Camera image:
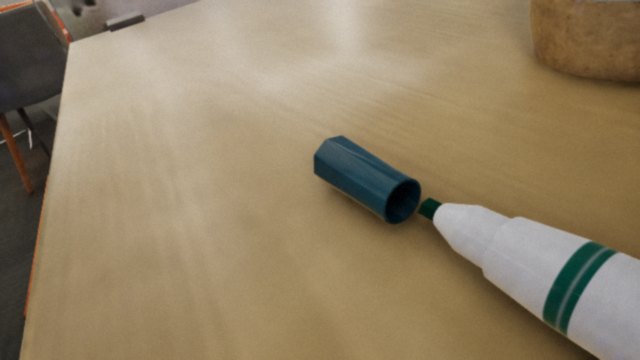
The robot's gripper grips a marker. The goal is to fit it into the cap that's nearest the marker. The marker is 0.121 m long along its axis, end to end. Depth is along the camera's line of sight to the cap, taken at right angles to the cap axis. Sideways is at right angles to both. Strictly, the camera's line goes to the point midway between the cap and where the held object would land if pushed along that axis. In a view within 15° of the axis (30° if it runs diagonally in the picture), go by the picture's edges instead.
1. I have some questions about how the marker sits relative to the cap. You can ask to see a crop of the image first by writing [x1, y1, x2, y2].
[340, 100, 520, 280]
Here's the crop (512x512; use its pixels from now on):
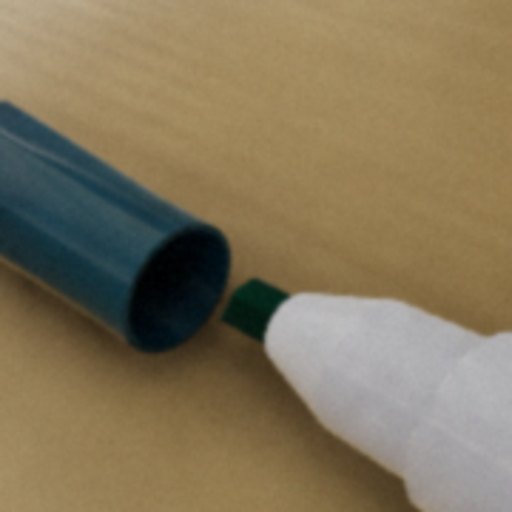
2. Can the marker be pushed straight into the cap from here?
Not yet. Swing the marker's rear end 2 degrees toward the bottom of the picture and 2 degrees to the far side, pivoting on its leading end. Then slide it straight in.
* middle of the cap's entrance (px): [178, 290]
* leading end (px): [227, 300]
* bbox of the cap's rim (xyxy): [128, 230, 225, 347]
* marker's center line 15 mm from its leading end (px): [362, 373]
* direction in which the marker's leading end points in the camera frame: [-0.53, -0.35, 0.77]
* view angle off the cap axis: 54 degrees
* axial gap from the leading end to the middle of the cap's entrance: 6 mm
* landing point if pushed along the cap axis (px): [180, 271]
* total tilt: 3 degrees
